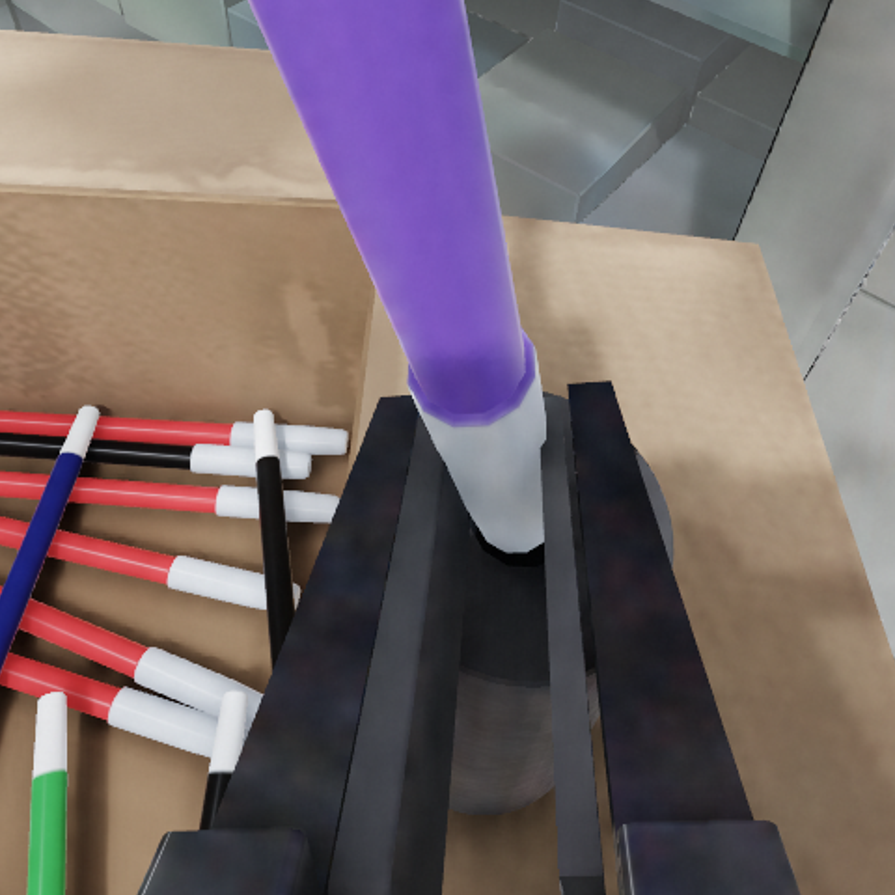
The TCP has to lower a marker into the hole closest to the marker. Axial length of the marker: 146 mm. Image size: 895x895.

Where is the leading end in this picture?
[516, 516]
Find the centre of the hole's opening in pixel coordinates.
[520, 515]
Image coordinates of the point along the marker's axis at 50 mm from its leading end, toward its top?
[450, 296]
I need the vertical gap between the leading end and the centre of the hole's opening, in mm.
1 mm
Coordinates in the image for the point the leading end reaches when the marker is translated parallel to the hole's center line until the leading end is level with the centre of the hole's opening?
[515, 520]
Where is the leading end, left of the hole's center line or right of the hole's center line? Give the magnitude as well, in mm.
0 mm
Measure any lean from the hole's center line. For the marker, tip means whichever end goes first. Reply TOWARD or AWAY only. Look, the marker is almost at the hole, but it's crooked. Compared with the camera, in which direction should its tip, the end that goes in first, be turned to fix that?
TOWARD
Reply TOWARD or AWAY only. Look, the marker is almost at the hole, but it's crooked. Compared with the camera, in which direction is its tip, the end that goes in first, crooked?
AWAY
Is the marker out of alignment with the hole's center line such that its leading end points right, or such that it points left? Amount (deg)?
right, 8 deg
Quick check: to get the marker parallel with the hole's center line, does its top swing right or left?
right
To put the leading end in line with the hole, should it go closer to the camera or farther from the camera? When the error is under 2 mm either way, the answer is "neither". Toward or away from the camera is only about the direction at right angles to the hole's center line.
neither
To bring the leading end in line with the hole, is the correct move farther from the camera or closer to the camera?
farther
